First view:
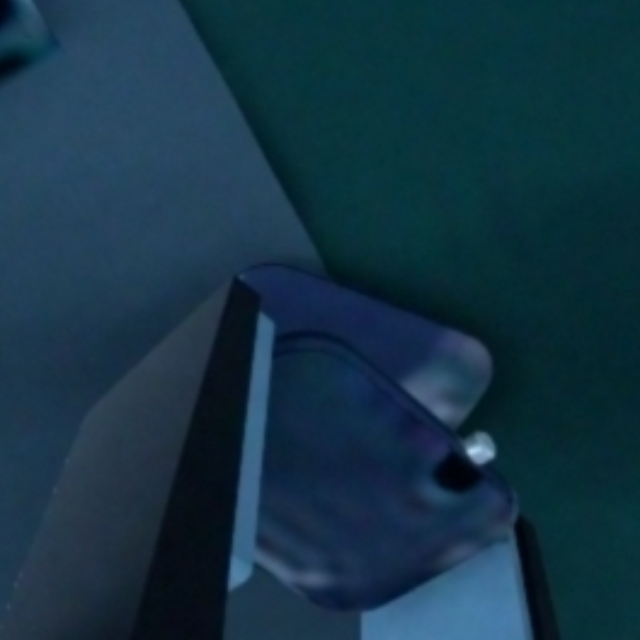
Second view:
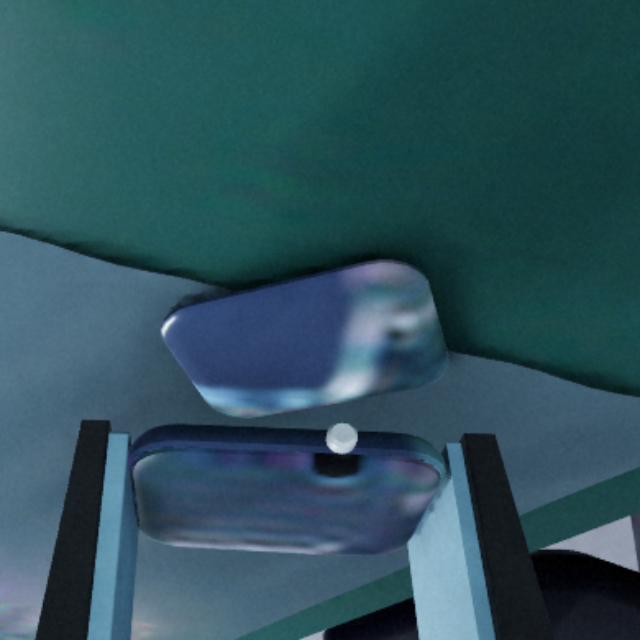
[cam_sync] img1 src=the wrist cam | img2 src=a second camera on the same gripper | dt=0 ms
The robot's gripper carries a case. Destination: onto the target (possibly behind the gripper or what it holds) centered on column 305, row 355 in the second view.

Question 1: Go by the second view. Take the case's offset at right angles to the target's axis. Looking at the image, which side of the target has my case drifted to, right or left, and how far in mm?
Left, 5.5 mm
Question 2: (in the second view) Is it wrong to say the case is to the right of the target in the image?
Yes
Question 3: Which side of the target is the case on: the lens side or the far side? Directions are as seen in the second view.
the lens side
